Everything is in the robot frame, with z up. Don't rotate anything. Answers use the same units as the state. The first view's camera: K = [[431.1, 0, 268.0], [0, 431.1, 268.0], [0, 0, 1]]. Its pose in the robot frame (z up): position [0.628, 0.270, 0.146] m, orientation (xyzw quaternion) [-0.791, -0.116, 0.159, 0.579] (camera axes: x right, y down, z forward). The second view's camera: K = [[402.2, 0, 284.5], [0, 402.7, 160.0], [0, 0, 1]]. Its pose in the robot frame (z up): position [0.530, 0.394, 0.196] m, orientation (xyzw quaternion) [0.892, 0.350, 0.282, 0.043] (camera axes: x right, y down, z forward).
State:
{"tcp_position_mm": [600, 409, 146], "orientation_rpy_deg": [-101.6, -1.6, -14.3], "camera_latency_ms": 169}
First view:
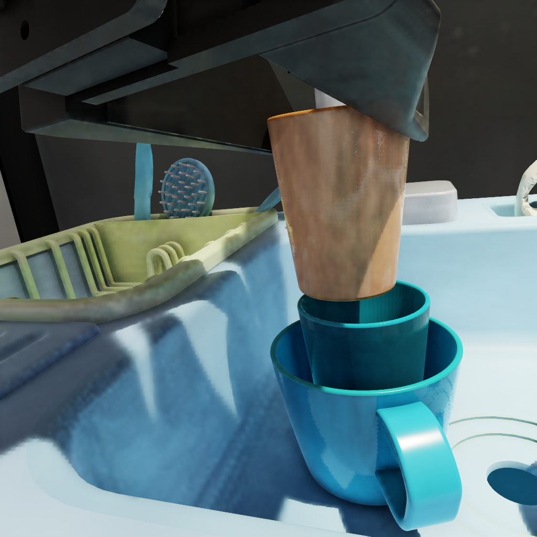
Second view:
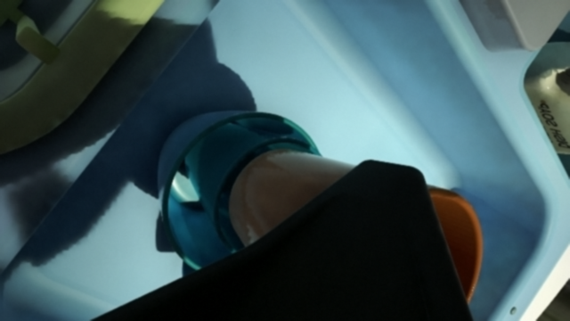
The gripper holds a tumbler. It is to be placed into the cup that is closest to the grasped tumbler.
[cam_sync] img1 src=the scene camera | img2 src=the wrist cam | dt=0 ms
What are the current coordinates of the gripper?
[600, 409, 146]

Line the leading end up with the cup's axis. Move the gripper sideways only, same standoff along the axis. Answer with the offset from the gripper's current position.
[5, -1, 0]

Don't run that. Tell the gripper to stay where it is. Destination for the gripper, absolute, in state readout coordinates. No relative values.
[600, 409, 146]

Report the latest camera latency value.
169 ms
